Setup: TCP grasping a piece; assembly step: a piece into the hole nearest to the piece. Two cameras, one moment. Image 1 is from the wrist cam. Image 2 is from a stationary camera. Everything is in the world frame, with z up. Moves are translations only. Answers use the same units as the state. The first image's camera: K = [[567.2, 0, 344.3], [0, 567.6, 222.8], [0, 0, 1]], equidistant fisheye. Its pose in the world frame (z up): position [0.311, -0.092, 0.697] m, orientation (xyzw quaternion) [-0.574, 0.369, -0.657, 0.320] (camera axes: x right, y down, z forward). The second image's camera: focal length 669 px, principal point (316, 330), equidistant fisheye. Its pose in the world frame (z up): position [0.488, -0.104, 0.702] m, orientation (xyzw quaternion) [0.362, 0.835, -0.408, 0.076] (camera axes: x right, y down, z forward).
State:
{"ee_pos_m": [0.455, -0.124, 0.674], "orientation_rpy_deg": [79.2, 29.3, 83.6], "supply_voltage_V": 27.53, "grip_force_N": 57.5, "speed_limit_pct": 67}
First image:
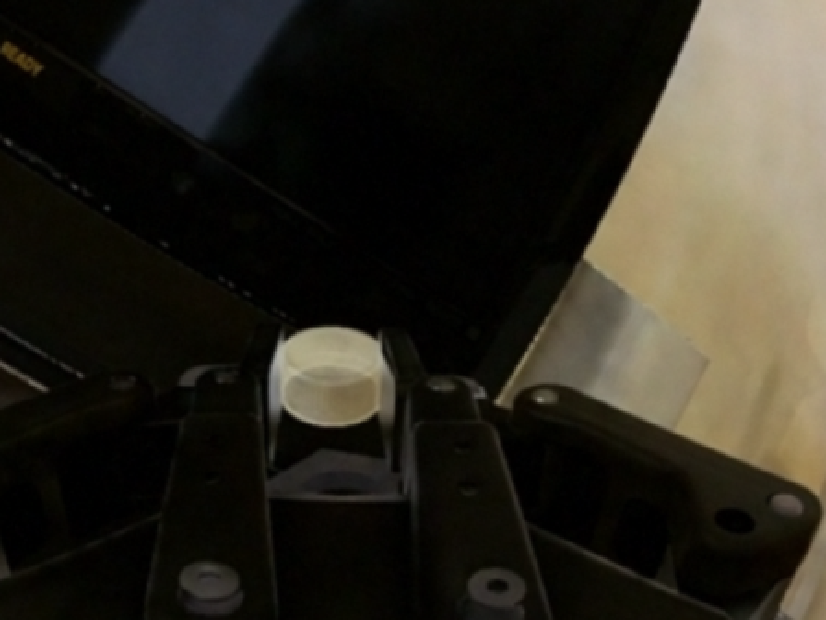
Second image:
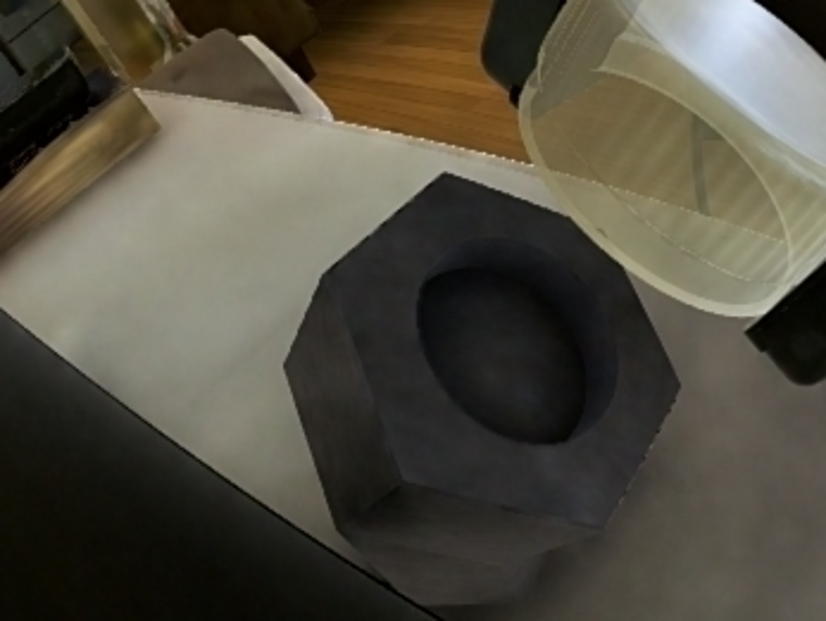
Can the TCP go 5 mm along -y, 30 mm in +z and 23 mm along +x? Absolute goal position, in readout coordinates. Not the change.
[0.478, -0.129, 0.704]
